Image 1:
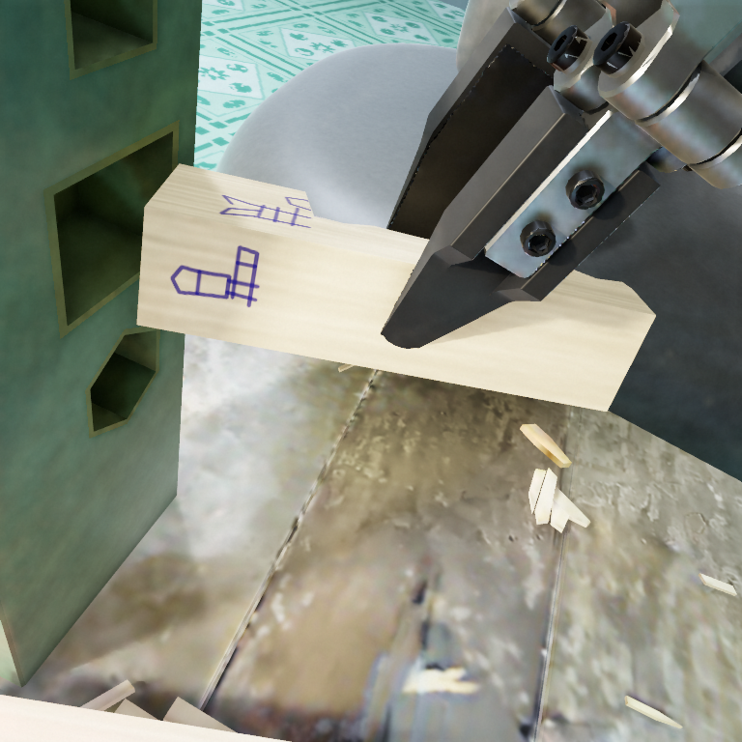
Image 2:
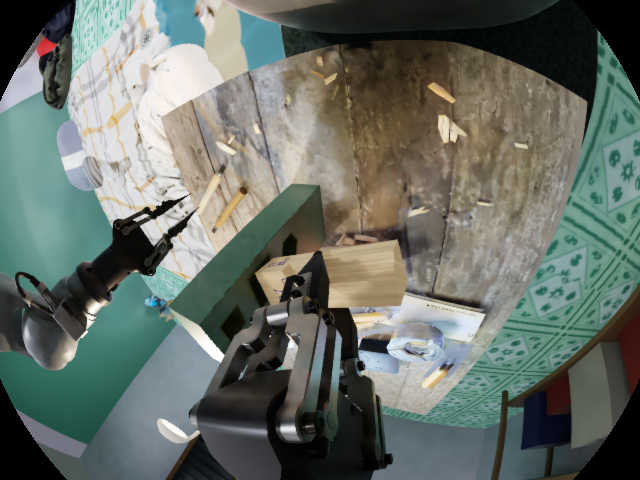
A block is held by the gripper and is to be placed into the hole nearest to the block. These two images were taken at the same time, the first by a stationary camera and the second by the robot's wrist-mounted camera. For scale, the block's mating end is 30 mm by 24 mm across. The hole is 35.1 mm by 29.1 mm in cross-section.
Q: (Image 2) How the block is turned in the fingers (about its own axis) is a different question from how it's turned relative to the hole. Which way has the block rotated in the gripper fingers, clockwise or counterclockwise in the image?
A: Clockwise

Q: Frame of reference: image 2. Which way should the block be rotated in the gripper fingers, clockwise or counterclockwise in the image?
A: Counterclockwise

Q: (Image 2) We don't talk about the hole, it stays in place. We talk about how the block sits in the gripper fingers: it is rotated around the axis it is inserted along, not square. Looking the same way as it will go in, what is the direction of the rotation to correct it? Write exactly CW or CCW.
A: CCW

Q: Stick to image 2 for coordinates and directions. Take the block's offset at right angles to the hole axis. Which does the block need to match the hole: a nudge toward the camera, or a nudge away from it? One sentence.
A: It needs a nudge away from the camera.

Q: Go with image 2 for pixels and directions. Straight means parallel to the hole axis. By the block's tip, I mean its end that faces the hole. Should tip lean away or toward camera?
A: toward

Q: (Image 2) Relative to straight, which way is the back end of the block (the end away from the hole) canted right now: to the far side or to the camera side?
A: Camera side

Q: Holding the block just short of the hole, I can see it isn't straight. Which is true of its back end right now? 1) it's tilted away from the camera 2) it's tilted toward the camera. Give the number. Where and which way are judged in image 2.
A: 2

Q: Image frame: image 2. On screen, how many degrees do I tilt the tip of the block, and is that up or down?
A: 13°, up

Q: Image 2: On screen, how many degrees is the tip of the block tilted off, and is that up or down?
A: 13°, down

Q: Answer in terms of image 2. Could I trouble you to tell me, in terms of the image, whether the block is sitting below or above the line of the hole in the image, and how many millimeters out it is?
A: Above, 2.3 mm

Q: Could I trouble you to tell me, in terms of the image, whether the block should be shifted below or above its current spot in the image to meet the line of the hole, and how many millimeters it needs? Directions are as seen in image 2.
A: Below, 2.3 mm

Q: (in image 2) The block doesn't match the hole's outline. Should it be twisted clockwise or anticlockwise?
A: anticlockwise

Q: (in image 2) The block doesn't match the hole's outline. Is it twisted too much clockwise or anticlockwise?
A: clockwise
